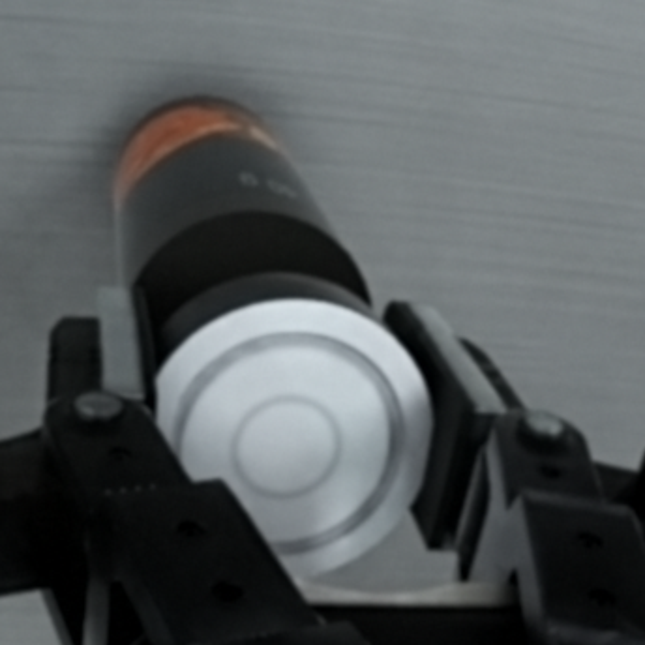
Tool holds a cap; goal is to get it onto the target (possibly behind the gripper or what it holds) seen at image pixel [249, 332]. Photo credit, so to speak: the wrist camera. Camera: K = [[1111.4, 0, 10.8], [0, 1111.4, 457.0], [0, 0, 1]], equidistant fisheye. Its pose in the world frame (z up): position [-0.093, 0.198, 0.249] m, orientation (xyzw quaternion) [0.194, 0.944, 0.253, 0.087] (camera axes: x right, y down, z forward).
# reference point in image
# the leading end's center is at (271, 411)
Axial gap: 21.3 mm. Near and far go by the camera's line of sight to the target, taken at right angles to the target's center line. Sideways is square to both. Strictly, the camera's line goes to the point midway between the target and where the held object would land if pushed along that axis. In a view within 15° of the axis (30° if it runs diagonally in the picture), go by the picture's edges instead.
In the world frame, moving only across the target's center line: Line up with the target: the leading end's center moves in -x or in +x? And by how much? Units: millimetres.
0 mm
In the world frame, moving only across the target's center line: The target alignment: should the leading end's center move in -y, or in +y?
-y
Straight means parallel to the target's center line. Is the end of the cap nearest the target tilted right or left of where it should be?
left
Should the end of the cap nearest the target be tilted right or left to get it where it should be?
right
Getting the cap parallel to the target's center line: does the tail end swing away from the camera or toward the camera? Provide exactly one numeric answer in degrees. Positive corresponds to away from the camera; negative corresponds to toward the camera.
5
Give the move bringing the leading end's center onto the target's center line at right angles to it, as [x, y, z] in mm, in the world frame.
[-0.2, -2.6, 0.0]
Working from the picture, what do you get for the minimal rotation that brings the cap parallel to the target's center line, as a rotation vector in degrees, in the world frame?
[-5, 3, 0]
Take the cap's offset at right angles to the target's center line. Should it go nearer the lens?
Yes
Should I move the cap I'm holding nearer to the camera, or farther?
I should move it nearer.
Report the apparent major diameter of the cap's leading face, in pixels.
282 px
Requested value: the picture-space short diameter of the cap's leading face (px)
258 px
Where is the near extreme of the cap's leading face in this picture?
(232, 280)
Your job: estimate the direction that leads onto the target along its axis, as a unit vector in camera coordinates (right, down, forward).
[0.07, -0.51, 0.86]
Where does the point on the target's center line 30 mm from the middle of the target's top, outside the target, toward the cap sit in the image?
(276, 425)
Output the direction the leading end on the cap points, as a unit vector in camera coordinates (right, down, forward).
[0.05, -0.42, 0.90]
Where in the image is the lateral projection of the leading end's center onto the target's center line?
(267, 395)
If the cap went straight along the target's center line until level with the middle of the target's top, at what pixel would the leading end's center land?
(253, 347)
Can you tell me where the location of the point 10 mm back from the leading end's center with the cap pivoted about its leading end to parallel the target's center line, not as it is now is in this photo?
(281, 446)
